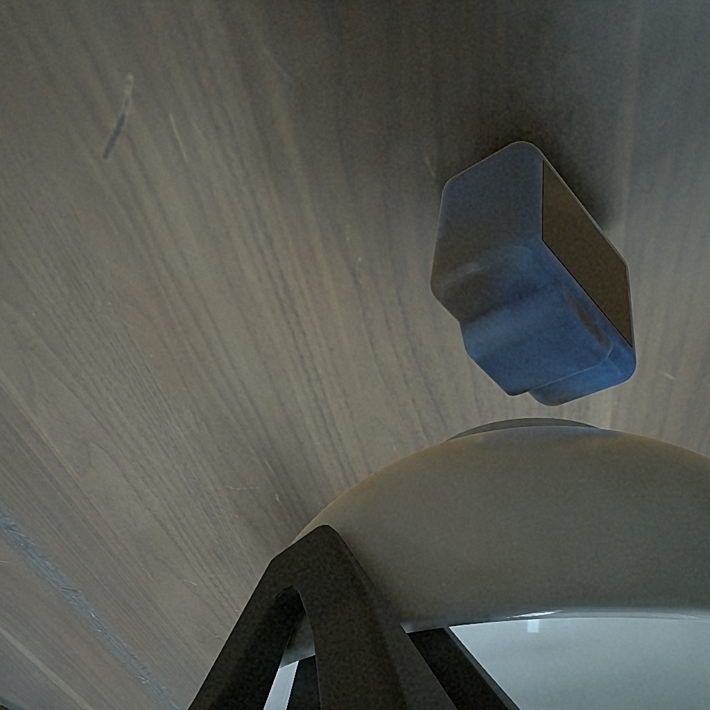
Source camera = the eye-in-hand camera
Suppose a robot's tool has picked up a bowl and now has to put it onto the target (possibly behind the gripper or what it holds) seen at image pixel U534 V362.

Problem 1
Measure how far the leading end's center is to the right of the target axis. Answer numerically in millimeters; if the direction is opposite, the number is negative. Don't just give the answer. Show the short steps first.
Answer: Leading end at (525, 477), target at (534, 362)
Gap along the axis ≈ 31.5 mm
Pushed straight on, it lands at (527, 384)
Its miss has a component of 6.1 px to the left
Scale that way ≈ 3.65 px/mm
Offset = 6.1 / 3.65 = 1.7 mm
Answer: -1.7
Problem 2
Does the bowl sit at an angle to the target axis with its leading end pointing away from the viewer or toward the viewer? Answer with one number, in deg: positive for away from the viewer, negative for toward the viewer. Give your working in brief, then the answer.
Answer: Leading end at (525, 477)
50 mm back along its center line: (545, 672)
If it were straight, that would be at (519, 666)
The difference has a component of 5.7 px away from the viewer
At about 1.79 px/mm, that's 5.7 / 1.79 = 3.2 mm
Its back end leans asin(3.2 / 50) = 4° that way, so its leading end points toward the viewer
Answer: -4
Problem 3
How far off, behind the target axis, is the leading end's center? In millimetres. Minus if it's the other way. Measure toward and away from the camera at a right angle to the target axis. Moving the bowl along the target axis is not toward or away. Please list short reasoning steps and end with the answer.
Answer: Leading end at (525, 477), target at (534, 362)
Gap along the axis ≈ 31.5 mm
Pushed straight on, it lands at (527, 384)
Its miss has a component of 22.3 px away from the viewer
Scale that way ≈ 2.33 px/mm
Offset = 22.3 / 2.33 = 9.6 mm
Answer: 9.6
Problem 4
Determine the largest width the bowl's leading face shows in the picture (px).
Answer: 216 px
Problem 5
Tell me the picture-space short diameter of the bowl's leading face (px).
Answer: 108 px
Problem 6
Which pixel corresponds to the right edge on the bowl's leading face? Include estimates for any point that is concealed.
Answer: (634, 472)
